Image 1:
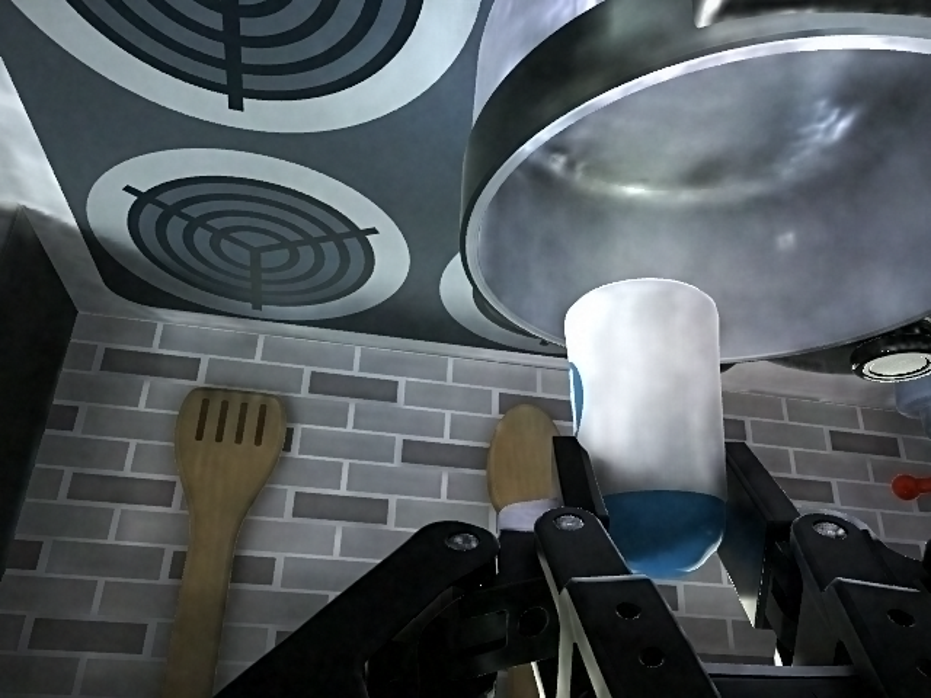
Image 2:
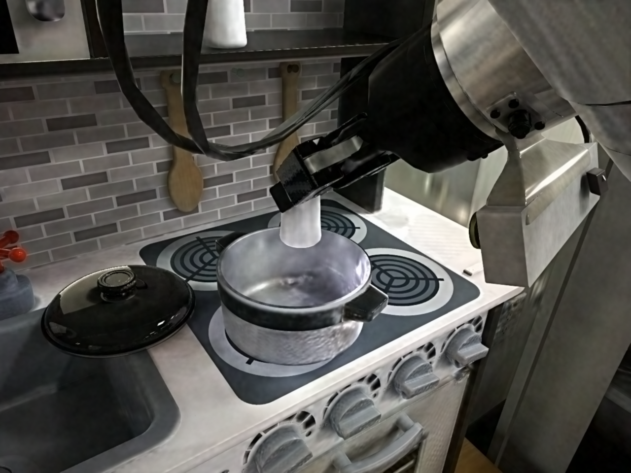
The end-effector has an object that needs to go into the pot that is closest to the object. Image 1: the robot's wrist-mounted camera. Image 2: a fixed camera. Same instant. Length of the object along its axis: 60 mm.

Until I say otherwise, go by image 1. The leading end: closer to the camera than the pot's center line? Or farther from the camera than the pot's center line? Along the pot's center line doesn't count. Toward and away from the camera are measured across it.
Farther
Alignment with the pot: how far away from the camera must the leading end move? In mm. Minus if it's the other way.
-7
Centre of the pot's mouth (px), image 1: (740, 255)
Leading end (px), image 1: (638, 309)
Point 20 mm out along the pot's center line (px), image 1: (751, 337)
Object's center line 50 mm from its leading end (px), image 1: (654, 527)
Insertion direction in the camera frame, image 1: [0.04, -0.91, 0.42]
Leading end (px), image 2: (300, 238)
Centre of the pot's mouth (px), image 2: (294, 261)
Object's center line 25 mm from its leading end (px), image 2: (300, 212)
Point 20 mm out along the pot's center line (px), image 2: (295, 239)
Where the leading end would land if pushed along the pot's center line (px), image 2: (300, 246)
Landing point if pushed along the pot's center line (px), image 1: (637, 282)
